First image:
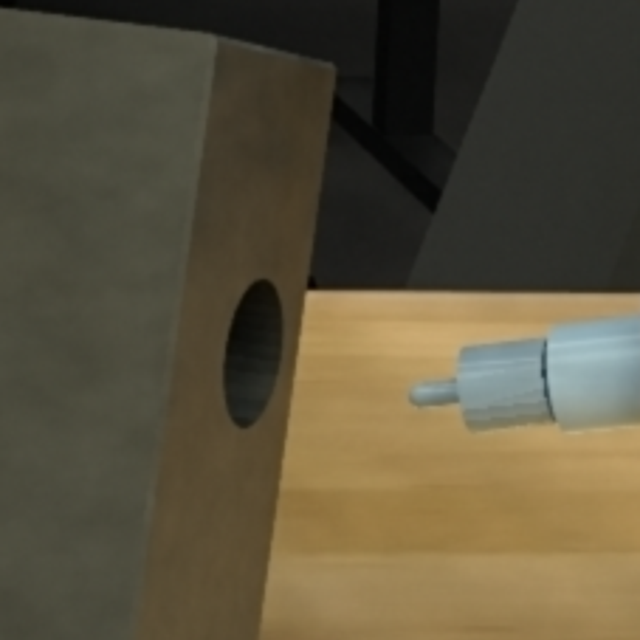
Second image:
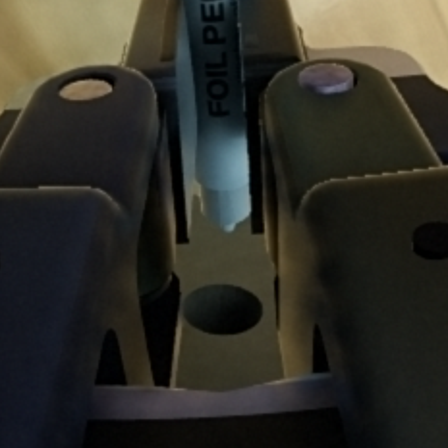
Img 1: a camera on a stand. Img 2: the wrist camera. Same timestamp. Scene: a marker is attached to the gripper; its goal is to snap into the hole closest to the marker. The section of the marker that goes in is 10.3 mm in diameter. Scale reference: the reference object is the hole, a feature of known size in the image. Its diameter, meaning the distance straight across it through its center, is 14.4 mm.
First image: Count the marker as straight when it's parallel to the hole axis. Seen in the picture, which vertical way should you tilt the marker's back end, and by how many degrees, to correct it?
Down, 14°
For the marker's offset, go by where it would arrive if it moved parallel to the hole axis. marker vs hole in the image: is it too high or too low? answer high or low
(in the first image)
low
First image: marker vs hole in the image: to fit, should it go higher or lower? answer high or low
high
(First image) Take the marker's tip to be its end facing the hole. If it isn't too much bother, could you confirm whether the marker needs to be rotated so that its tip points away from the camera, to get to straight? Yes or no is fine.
Yes
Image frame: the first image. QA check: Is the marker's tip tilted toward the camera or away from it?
The tip is tilted 4° toward the camera.
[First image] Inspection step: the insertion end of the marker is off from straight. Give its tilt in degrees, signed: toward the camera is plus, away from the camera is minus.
4°
